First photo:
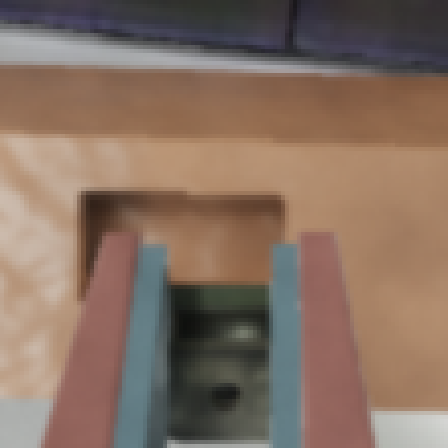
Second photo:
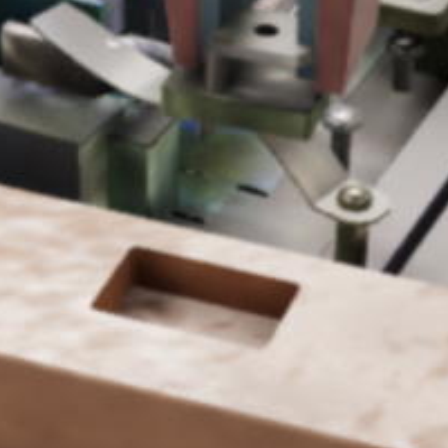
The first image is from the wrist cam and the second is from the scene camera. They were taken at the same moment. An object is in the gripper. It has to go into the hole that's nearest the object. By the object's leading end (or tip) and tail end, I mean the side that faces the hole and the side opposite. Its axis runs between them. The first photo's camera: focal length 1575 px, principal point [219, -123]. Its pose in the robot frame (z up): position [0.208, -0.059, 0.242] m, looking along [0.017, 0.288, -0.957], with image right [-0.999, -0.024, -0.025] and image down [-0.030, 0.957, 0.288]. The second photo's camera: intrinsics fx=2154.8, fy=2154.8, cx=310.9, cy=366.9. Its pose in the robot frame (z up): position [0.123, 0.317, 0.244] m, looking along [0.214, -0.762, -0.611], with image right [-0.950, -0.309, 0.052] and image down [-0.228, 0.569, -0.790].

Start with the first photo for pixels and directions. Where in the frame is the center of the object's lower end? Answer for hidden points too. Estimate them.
[206, 331]
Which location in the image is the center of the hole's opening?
[181, 253]
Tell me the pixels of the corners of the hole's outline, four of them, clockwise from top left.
[78, 189], [286, 196], [281, 314], [78, 307]
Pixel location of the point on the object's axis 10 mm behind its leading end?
[202, 380]
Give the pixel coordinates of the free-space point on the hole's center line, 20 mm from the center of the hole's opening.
[173, 332]
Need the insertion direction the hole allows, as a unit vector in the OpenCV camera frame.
[0.02, -0.29, 0.96]
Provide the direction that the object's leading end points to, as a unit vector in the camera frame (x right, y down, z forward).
[0.03, -0.28, 0.96]
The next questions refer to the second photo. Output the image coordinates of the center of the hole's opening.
[196, 296]
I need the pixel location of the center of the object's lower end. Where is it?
[245, 107]
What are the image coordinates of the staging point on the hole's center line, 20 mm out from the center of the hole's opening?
[199, 189]
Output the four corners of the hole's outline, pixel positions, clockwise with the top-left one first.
[132, 244], [302, 284], [264, 350], [87, 308]
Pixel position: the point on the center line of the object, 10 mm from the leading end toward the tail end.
[247, 49]
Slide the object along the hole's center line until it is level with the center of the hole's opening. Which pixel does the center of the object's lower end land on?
[239, 276]
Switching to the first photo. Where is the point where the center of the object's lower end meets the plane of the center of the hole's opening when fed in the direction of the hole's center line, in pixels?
[213, 206]
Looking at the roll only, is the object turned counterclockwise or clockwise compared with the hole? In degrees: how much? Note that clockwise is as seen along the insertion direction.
Counterclockwise, 3 deg
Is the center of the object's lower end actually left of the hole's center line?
No
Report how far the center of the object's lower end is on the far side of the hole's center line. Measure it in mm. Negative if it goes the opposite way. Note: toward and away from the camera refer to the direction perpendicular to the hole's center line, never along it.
-8
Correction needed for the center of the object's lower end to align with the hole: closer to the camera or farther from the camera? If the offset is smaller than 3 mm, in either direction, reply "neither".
Farther
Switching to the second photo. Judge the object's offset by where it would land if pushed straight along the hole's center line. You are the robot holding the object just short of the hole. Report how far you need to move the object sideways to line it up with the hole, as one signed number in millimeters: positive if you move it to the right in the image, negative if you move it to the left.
-7 mm
